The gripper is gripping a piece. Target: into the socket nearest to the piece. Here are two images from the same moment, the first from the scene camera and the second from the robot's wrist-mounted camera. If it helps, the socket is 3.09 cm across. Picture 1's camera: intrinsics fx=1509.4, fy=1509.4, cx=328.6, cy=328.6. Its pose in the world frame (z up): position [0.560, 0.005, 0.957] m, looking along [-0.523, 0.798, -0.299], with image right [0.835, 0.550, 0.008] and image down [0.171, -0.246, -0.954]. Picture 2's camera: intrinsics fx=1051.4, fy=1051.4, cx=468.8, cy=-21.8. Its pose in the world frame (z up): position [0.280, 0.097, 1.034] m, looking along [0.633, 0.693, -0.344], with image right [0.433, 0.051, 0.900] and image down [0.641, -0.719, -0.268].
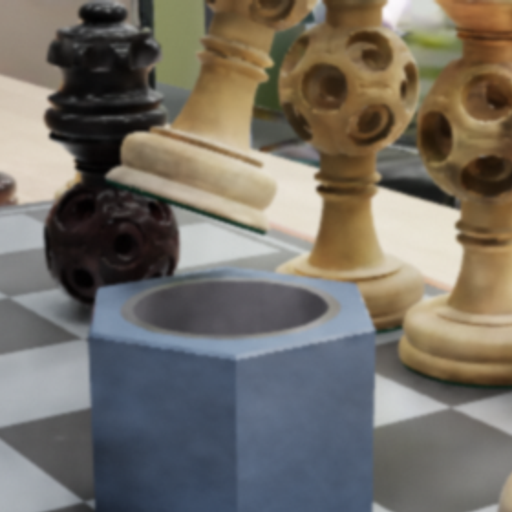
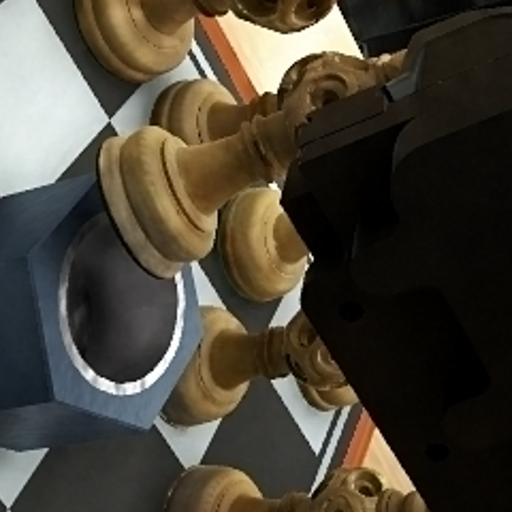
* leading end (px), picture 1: (185, 209)
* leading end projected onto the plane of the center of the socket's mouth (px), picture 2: (85, 221)
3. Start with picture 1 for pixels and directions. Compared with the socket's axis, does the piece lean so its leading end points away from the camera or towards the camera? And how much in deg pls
towards, 13 degrees
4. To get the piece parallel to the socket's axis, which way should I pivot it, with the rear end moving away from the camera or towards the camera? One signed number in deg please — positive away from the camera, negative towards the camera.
-13
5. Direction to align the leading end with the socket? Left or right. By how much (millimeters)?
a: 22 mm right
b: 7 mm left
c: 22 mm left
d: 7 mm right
d
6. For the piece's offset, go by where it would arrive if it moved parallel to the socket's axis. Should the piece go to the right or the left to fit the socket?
It should go to the right.
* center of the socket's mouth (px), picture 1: (230, 306)
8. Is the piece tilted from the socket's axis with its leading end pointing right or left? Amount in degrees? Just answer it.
left, 19 degrees
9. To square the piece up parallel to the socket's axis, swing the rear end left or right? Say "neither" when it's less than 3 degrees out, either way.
left
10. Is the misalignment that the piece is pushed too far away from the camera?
Yes
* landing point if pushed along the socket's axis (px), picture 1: (187, 280)
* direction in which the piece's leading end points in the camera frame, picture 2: [-0.90, 0.44, -0.02]
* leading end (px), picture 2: (136, 209)
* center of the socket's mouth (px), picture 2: (125, 299)
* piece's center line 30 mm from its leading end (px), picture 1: (241, 37)
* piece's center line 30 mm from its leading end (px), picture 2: (282, 138)
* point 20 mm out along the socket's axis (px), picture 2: (209, 281)
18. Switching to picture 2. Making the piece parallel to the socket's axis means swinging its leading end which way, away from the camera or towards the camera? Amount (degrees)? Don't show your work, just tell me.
away, 19 degrees
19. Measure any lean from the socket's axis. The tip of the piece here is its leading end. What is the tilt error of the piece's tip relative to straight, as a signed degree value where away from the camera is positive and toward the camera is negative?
-19°
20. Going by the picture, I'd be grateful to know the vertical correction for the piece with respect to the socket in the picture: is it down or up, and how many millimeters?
Down, 16 mm
